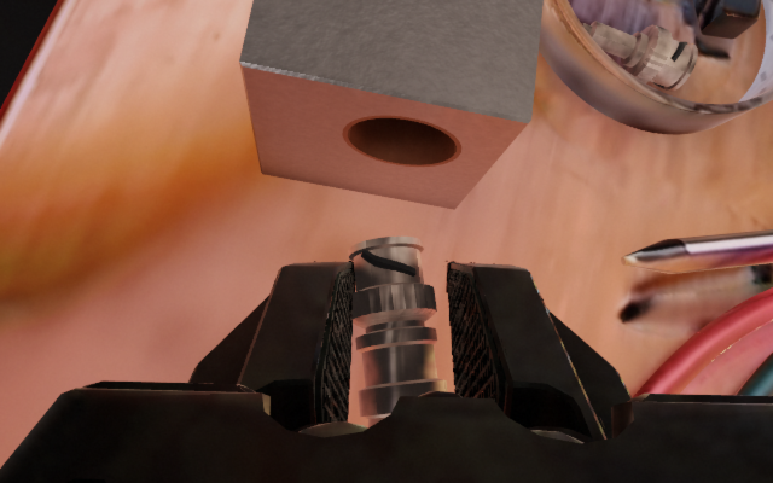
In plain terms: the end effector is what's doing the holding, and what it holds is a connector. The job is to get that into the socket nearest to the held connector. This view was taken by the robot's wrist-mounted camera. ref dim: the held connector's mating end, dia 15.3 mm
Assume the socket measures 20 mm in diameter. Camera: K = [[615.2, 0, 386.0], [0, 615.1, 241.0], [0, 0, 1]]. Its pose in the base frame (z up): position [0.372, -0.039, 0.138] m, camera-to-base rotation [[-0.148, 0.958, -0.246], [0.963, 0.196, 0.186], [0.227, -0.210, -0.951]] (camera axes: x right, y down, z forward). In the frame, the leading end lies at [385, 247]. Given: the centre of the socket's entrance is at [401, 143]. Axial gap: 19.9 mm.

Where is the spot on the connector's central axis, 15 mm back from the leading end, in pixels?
[395, 333]

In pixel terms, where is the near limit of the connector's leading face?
[386, 236]

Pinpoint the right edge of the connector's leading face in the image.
[422, 243]

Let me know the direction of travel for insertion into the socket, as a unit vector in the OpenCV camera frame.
[0.15, -0.96, 0.25]

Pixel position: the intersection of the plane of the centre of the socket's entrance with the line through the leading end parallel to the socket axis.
[401, 141]

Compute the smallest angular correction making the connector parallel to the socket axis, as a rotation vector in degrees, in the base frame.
[0, 4, -14]

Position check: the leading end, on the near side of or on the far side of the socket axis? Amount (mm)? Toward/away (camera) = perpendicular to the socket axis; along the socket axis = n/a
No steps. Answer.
near side, 0.7 mm

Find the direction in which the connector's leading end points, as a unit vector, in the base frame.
[-0.97, -0.25, -0.07]

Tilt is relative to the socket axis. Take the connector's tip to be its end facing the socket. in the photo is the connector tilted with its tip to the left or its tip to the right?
left

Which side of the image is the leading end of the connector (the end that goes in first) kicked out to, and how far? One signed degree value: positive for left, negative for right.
15.0°

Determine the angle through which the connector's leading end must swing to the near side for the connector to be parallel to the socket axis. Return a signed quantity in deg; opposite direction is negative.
1.4

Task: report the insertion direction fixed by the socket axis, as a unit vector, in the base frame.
[-1.00, 0.00, 0.00]

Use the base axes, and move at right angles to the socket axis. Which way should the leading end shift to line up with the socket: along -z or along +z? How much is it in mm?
-z, 0.7 mm

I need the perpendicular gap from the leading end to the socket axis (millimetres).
0.7 mm
